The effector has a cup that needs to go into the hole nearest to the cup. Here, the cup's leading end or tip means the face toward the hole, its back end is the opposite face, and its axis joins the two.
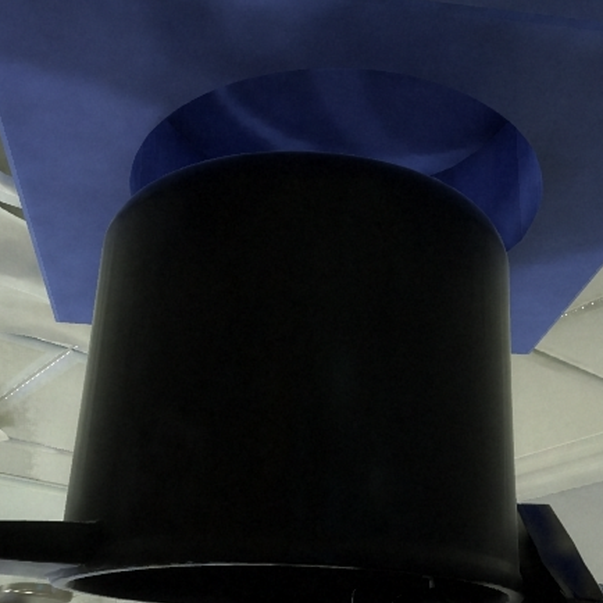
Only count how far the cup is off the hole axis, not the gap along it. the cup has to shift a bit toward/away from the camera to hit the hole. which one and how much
away, 1.0 mm

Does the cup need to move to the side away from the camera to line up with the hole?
Yes

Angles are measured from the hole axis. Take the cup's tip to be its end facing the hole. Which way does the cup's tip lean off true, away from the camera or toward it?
Toward

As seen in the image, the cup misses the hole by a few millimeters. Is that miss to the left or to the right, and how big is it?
To the left, 5.4 mm

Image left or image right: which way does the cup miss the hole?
Image left
